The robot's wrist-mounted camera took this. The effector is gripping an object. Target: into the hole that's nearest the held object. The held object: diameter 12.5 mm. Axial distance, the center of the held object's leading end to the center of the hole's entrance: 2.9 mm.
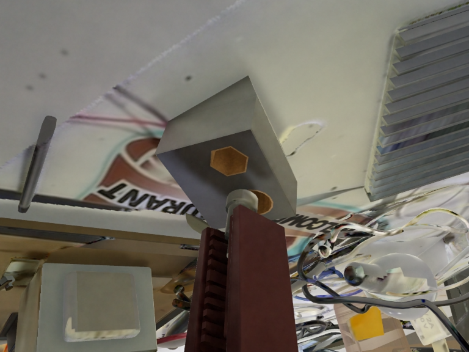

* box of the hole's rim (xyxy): [236, 190, 271, 214]
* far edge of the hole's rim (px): x=251, y=213
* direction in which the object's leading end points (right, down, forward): [0.10, -0.71, 0.70]
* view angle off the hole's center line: 50°
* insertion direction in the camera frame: [0.14, -0.71, 0.69]
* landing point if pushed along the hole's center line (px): x=243, y=192
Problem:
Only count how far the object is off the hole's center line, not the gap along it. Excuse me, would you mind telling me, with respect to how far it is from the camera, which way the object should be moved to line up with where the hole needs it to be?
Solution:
Farther from the camera
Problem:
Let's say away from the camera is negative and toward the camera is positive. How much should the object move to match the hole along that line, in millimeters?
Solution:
-5 mm
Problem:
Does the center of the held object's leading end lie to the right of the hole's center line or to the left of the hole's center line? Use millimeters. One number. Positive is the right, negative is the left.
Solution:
-5
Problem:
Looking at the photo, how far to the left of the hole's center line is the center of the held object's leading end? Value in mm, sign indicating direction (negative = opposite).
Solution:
5
